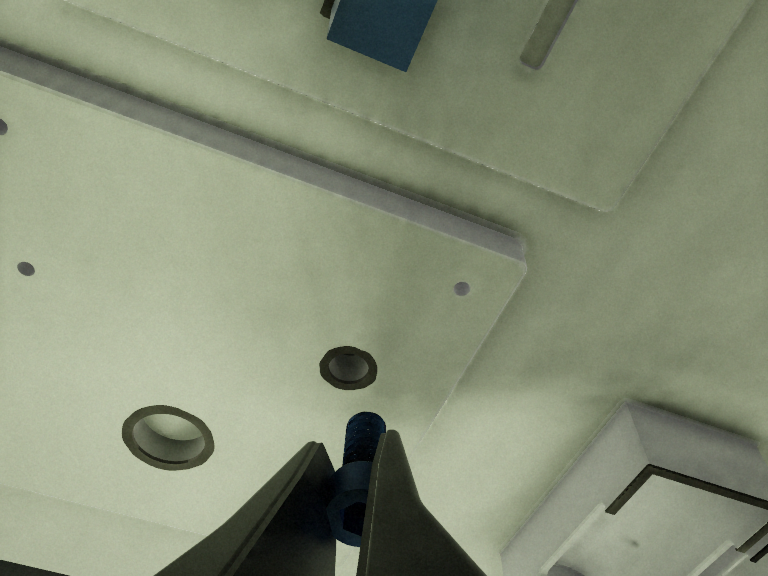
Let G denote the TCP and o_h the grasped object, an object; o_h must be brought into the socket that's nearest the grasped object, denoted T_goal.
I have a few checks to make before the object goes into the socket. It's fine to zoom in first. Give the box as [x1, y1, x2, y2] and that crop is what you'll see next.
[250, 270, 550, 570]
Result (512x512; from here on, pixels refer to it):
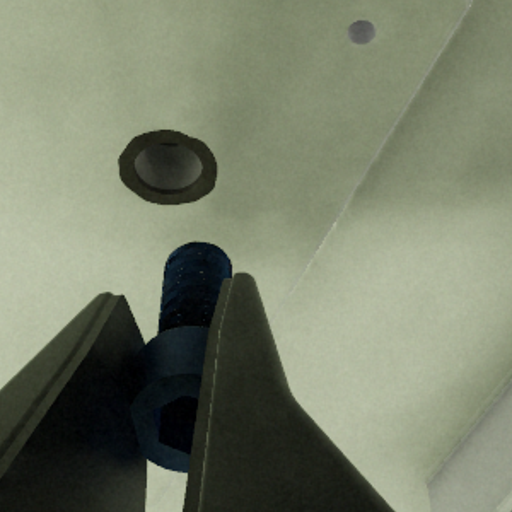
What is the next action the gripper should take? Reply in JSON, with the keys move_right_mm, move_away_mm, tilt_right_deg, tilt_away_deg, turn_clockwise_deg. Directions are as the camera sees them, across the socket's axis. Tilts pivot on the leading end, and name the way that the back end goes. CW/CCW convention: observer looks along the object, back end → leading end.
{"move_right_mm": -4.6, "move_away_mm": -5.0, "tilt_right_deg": 1, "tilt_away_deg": 12, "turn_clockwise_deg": 0}
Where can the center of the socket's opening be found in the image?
[168, 169]
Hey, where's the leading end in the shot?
[198, 267]
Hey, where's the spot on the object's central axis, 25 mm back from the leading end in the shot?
[190, 404]
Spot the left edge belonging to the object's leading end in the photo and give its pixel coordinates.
[164, 265]
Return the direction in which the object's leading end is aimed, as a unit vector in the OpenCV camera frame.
[0.01, -0.38, 0.92]
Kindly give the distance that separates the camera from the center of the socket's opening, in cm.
15.6 cm
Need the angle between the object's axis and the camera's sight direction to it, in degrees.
33.7 deg
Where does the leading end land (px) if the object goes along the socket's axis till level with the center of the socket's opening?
[201, 199]
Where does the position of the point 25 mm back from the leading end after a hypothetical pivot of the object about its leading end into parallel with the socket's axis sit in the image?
[189, 440]
